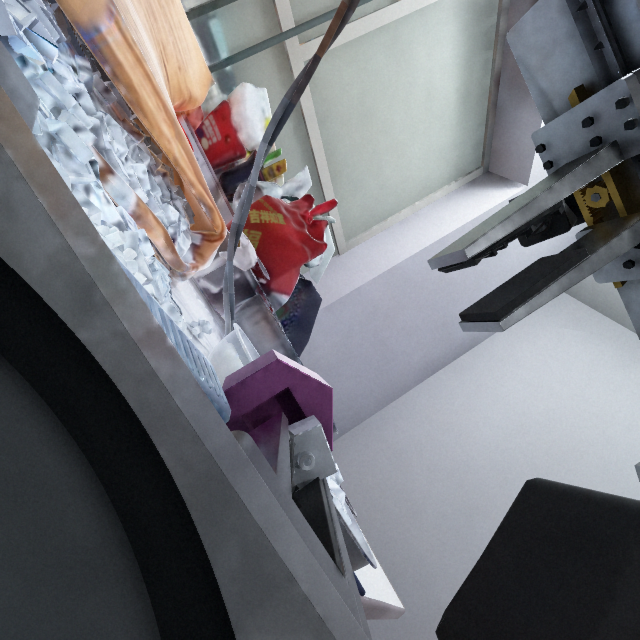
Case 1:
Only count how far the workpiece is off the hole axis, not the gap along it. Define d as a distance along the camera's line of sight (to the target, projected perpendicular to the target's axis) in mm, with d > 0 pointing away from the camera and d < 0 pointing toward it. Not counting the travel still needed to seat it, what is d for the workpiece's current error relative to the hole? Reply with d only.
10.0

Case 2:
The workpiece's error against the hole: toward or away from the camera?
Away

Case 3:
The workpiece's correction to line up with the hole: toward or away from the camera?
Toward

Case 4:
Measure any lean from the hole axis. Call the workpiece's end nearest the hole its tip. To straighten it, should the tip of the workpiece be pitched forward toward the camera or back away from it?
The tip should be pitched forward toward the camera.

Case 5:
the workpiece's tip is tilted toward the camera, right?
no

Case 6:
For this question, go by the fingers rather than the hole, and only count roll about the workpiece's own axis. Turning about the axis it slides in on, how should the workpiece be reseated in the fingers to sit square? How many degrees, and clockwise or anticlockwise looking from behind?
12 degrees anticlockwise

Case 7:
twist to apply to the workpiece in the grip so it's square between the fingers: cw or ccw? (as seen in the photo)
ccw

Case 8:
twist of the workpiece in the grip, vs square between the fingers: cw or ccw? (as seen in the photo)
cw

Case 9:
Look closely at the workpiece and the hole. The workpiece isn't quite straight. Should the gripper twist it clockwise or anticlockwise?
anticlockwise

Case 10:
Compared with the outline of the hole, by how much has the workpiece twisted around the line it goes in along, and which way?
Clockwise, 10°.

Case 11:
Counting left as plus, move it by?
4.7 mm
